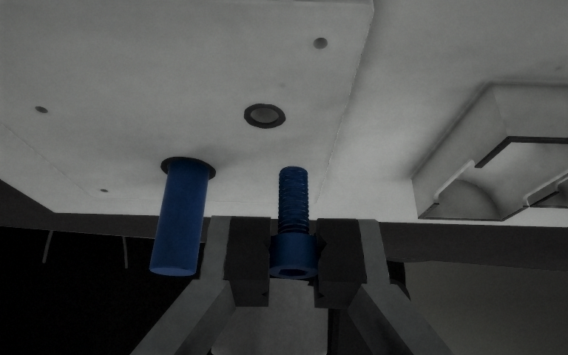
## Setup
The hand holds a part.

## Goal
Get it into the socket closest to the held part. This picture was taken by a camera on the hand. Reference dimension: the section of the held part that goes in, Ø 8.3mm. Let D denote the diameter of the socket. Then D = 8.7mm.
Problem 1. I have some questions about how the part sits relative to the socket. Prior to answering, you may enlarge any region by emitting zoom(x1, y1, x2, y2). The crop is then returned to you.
zoom(180, 40, 400, 260)
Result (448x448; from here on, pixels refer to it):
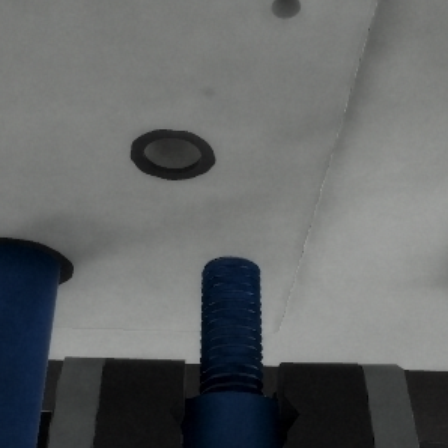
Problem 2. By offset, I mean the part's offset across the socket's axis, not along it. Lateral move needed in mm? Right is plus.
-9.1 mm
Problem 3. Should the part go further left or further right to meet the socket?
left
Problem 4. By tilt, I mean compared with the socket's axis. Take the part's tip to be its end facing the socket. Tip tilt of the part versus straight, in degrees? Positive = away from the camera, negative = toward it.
+4°
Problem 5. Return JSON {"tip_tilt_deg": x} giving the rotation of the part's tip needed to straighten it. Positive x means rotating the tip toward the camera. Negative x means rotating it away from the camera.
{"tip_tilt_deg": 4}
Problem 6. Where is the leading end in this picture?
[231, 270]
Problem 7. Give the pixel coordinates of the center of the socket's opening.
[172, 156]
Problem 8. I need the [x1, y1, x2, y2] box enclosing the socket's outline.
[143, 137, 201, 173]
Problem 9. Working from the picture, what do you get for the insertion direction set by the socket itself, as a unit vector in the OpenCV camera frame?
[0.02, -0.89, 0.45]
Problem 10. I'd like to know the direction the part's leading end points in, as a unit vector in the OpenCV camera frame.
[0.02, -0.86, 0.51]
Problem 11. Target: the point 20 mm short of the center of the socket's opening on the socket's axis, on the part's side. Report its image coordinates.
[165, 272]
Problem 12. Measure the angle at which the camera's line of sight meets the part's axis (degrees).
59°
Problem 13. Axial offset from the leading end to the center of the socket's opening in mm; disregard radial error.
19.2 mm
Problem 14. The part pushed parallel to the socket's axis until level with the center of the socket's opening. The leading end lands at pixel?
[232, 158]
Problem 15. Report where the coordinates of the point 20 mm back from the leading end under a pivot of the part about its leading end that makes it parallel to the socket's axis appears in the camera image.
[230, 409]
